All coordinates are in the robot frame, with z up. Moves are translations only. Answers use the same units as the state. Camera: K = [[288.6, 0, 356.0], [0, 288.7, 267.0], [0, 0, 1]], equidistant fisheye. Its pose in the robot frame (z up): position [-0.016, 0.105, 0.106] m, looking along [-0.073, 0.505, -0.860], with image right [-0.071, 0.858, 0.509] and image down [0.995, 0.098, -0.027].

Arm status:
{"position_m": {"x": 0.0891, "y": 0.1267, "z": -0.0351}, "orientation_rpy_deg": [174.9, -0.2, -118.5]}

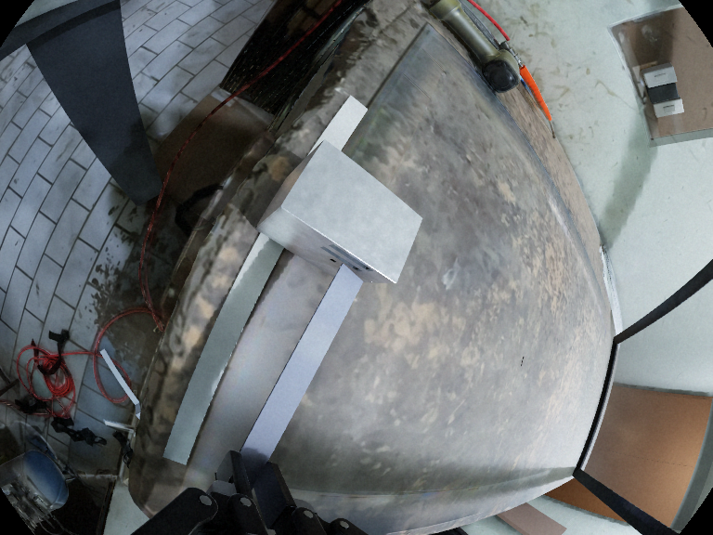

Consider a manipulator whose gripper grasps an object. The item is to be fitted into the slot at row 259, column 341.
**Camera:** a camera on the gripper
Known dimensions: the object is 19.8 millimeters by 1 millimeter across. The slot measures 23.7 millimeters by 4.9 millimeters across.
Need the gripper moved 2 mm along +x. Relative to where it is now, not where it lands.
{"x": 0.0020, "y": 0.0000, "z": 0.0000}
